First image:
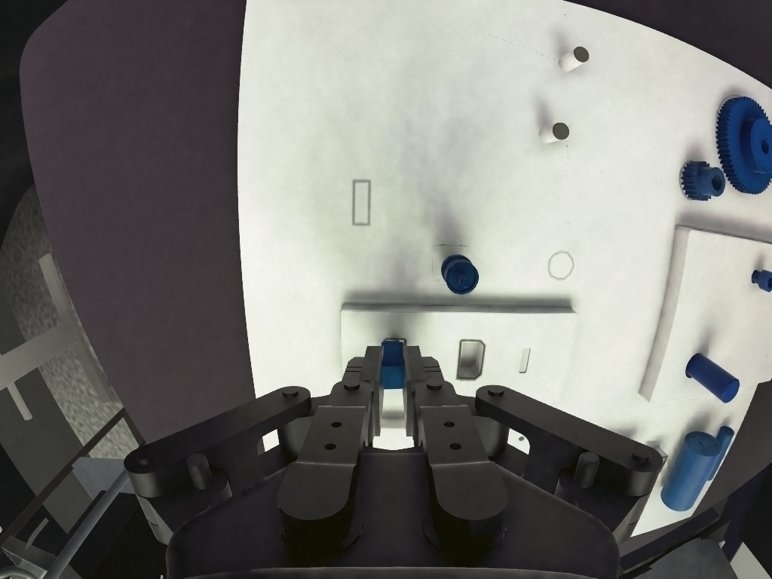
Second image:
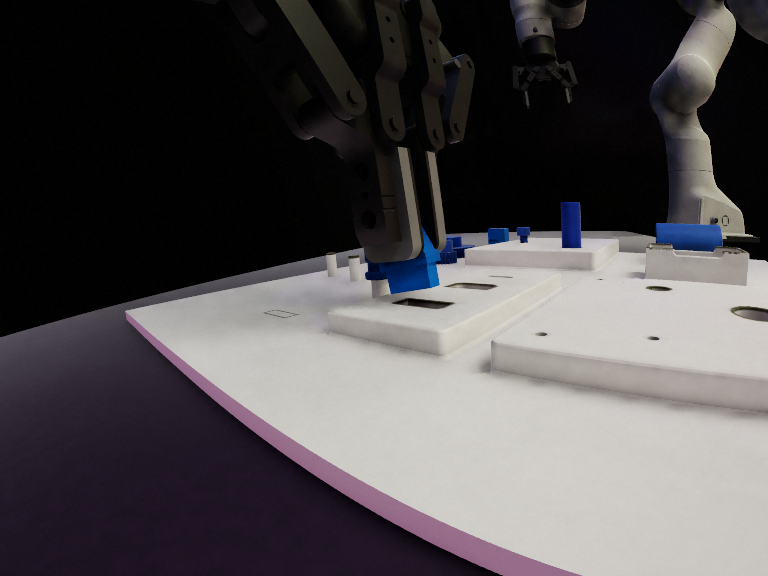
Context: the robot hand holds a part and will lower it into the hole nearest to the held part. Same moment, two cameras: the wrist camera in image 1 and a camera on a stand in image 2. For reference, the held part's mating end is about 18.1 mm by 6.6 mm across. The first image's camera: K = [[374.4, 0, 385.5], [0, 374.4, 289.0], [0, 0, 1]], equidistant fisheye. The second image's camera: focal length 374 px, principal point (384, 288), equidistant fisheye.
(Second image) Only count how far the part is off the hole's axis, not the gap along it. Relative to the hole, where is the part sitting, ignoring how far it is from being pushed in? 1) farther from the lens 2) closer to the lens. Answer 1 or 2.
1
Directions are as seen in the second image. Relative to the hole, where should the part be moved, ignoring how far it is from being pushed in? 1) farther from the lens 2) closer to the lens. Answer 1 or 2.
2
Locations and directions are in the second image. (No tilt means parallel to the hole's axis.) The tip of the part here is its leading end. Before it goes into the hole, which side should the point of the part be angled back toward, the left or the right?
It should be angled back toward the left.
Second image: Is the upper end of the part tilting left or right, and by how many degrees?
Left, 8 degrees
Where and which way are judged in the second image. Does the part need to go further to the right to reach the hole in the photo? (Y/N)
Y
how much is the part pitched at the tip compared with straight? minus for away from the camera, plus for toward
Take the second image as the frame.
+6°
